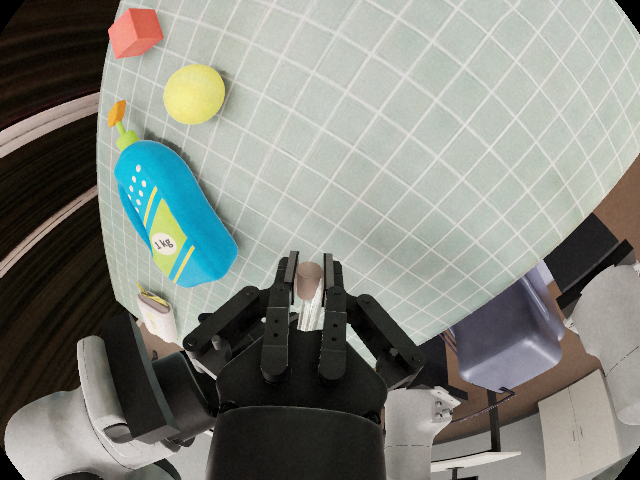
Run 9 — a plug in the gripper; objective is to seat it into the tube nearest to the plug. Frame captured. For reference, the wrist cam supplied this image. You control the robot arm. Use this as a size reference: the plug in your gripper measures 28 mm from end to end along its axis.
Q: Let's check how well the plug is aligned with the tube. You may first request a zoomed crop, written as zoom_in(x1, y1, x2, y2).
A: zoom_in(260, 240, 360, 340)
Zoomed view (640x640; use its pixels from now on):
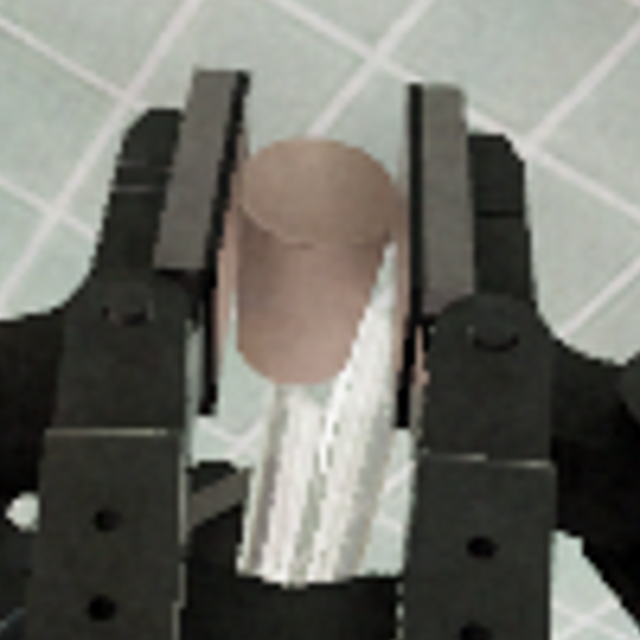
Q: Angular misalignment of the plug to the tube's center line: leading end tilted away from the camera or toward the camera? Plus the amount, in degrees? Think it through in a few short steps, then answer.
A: If it were straight, the plug would be seen about 40° from end-on
It's seen about 42° from end-on
Its tail end leans 42 - 40 = 2° away from the camera, so its leading end points toward the camera
Answer: 2 deg toward
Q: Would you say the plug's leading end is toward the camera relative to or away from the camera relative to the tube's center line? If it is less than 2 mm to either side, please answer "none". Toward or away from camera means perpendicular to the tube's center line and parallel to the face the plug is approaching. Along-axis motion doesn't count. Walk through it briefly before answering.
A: Leading end at (294, 343), tube at (345, 356)
Gap along the axis ≈ 4.5 mm
Pushed straight in, it lands at (290, 364)
Its miss has a component of 19.0 px toward the camera
Scale that way ≈ 5.85 px/mm
Offset = 19.0 / 5.85 = 3.2 mm
Answer: toward
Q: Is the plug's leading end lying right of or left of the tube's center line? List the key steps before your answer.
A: Leading end at (294, 343), tube at (345, 356)
Gap along the axis ≈ 4.5 mm
Pushed straight in, it lands at (290, 364)
Its miss has a component of 51.9 px left
Scale that way ≈ 7.6 px/mm
Offset = 51.9 / 7.6 = 6.8 mm
Answer: left
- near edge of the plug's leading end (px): (284, 388)
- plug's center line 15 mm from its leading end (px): (307, 263)
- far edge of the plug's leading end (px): (303, 301)
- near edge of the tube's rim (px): (336, 405)
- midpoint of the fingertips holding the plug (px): (322, 173)
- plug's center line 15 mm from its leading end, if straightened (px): (307, 267)
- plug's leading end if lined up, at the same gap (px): (349, 335)
